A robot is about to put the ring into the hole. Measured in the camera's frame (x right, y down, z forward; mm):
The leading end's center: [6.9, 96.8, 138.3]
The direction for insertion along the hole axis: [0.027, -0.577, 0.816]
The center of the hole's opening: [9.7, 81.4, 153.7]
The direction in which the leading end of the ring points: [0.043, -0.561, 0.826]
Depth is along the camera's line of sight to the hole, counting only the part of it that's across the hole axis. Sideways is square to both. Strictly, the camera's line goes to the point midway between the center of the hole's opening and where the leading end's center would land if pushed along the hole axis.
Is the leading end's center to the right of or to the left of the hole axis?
left
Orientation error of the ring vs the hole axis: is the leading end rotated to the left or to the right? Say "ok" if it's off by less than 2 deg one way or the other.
ok
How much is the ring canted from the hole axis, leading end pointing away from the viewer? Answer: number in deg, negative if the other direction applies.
+1
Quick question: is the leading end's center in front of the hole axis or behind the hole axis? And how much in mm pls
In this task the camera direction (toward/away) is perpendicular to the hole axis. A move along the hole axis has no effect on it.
behind, 3.6 mm
